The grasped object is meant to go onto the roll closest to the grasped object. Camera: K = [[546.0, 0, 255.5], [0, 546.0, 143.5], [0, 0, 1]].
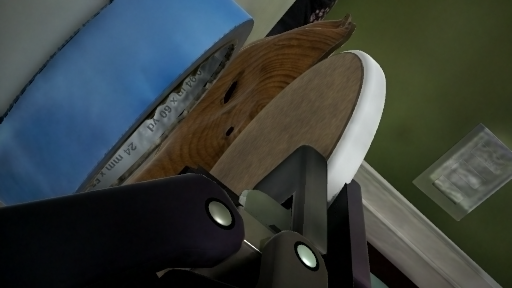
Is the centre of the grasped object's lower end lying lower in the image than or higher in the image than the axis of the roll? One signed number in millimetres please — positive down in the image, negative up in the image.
-9.5
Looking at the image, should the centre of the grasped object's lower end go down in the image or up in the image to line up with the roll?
Down
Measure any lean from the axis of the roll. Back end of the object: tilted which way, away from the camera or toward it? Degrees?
Away from the camera, 11°
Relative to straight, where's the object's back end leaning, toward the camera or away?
It's leaning away from the camera.
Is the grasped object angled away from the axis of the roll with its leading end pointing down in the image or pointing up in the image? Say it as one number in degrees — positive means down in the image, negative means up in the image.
4
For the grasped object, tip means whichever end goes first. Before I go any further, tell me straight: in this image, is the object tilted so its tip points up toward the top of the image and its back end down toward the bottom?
No
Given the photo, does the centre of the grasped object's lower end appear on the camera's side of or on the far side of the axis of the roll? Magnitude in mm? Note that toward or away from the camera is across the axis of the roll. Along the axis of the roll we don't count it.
Unclear from this view: probably between 12.0 mm to the camera's side and 0.0 mm. A closer look or another angle would help.
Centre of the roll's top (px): [157, 130]
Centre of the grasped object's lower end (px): [248, 172]
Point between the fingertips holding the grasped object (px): [303, 186]
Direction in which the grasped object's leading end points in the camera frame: [-0.75, -0.61, -0.24]
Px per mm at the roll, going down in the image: 3.1
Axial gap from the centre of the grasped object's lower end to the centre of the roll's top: 31.0 mm
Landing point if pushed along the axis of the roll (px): [176, 107]
